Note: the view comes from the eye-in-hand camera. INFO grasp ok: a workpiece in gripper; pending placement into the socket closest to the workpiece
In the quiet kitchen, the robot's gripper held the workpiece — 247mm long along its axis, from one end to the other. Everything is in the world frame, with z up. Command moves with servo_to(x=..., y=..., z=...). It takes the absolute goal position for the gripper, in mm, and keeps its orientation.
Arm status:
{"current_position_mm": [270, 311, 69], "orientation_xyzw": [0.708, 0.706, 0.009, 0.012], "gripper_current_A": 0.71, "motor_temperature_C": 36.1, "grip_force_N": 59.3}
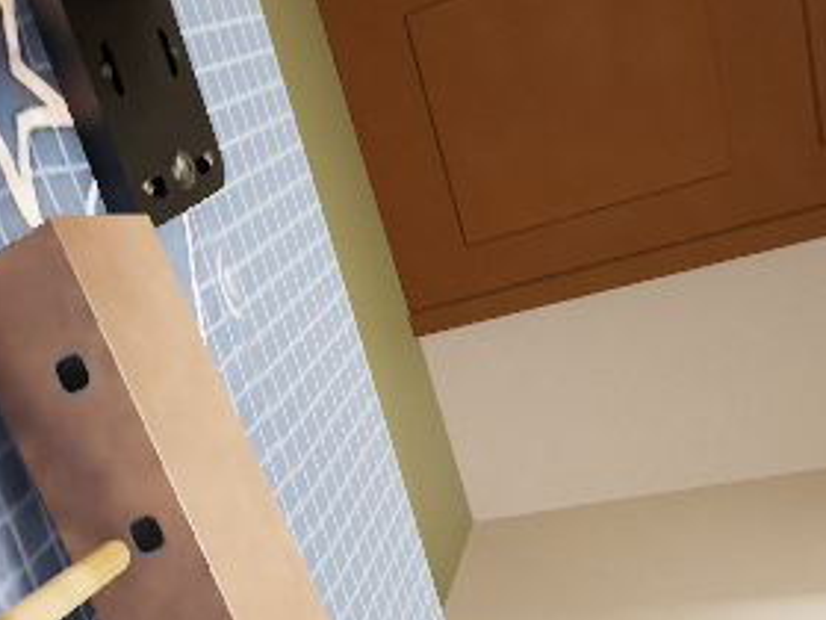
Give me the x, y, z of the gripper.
[270, 311, 69]
